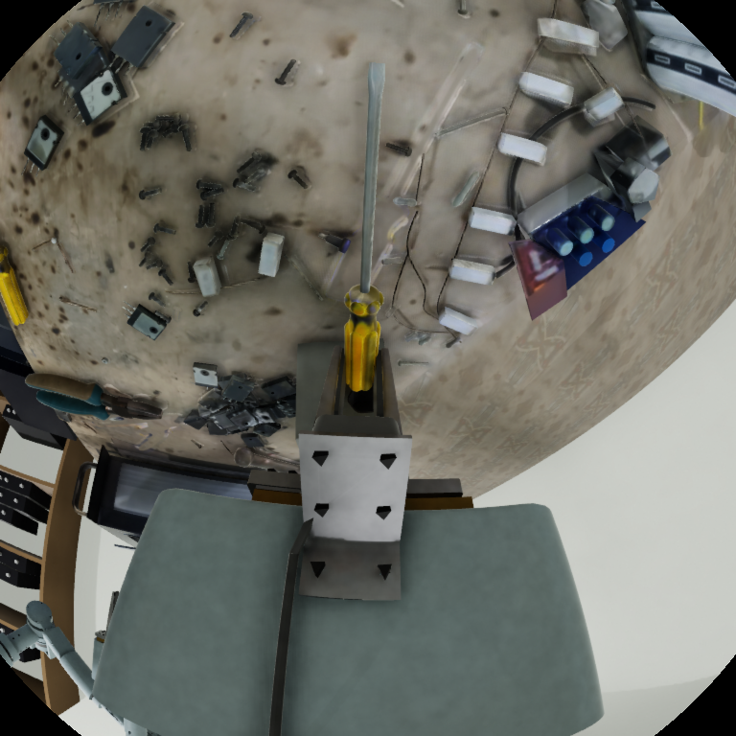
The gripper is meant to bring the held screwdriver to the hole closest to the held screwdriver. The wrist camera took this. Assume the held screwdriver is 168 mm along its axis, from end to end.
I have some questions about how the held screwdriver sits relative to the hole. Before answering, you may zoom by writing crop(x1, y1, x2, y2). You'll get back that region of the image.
crop(300, 280, 460, 440)
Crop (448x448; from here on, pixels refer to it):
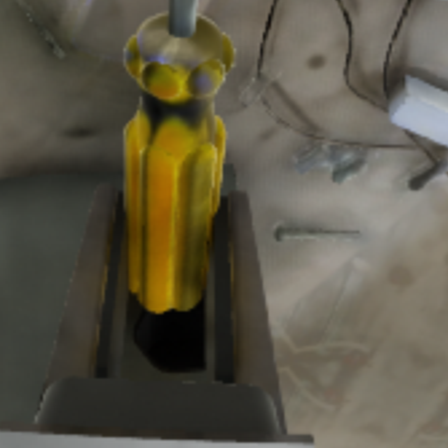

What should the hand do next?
Shift the held screwdriver 3.8 mm right and 5.8 mm to the near side. Then push it straight in.

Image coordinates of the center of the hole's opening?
[182, 331]

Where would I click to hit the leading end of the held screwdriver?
[167, 286]

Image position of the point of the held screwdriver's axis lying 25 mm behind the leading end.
[171, 211]

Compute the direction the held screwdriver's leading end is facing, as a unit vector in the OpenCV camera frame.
[-0.05, 0.63, 0.77]

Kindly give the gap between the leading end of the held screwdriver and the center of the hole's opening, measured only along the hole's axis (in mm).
9.2

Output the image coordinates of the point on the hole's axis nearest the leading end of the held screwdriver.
[183, 308]

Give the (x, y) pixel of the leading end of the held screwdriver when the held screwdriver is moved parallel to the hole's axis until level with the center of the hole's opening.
[166, 310]
